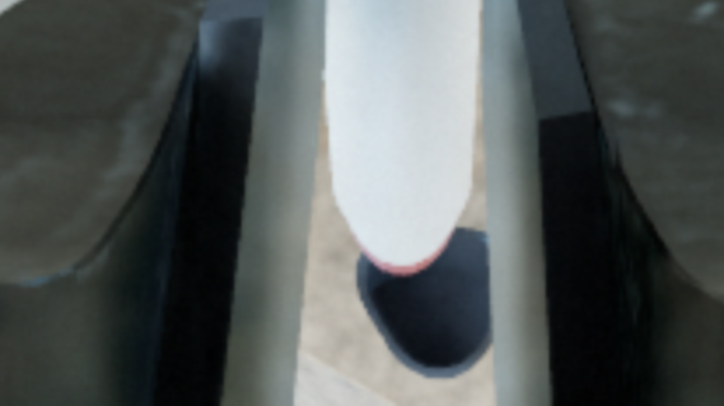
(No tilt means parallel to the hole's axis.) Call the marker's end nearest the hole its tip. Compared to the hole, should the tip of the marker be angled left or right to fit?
Left.
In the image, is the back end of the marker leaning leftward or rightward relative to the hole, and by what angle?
Leftward, 3°
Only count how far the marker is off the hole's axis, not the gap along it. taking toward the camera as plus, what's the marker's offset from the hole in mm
+6.0 mm
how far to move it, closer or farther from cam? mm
farther, 6.0 mm
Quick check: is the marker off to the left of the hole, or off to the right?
It's off to the left.
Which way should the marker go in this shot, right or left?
It should go right.
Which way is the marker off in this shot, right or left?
It's off to the left.
